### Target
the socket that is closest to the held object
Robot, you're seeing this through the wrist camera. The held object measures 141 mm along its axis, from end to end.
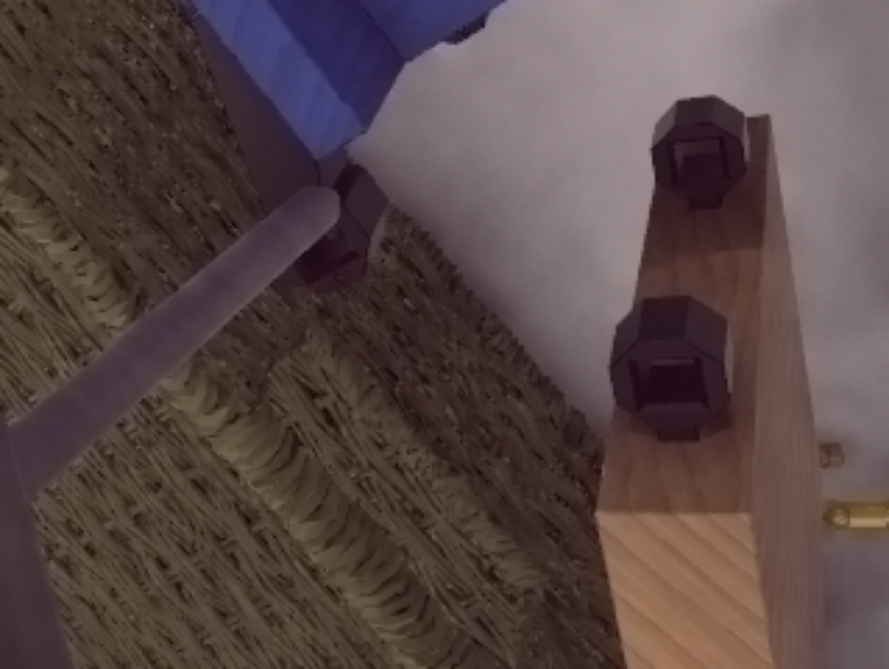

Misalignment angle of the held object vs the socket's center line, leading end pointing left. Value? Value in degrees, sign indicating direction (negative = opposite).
-8
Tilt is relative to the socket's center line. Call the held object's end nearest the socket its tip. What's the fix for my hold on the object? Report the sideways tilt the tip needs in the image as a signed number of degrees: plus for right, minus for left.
-8°
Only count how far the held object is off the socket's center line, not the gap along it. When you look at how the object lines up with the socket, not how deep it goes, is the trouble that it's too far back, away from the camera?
No
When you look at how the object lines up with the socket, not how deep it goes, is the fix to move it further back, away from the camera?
Yes
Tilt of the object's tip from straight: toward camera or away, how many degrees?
Away, 5°
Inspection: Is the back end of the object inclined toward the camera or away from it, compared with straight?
The back end is inclined 5° toward the camera.
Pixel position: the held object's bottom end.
(327, 198)
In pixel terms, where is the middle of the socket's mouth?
(314, 245)
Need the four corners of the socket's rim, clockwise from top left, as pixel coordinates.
(275, 236), (320, 210), (355, 255), (309, 280)
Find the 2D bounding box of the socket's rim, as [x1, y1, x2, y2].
[275, 210, 355, 280]
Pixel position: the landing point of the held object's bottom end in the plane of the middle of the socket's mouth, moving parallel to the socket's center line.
(333, 187)
